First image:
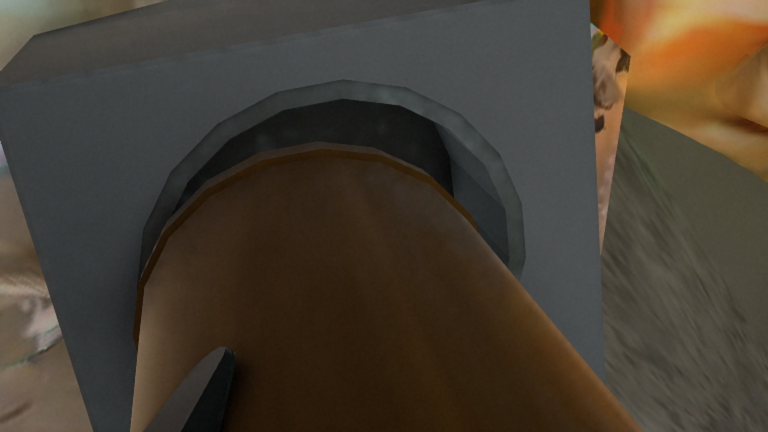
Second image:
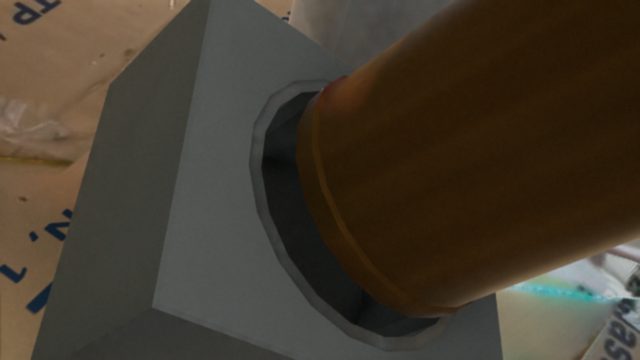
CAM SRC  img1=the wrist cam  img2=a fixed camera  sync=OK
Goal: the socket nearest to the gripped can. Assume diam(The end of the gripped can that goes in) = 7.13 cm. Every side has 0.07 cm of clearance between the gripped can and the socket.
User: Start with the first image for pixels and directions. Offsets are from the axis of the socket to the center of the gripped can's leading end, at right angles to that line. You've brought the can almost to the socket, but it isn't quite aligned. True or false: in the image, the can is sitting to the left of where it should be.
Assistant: True
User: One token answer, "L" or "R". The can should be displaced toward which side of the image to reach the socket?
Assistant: R
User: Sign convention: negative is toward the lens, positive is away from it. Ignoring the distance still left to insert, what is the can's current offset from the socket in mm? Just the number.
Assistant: 4
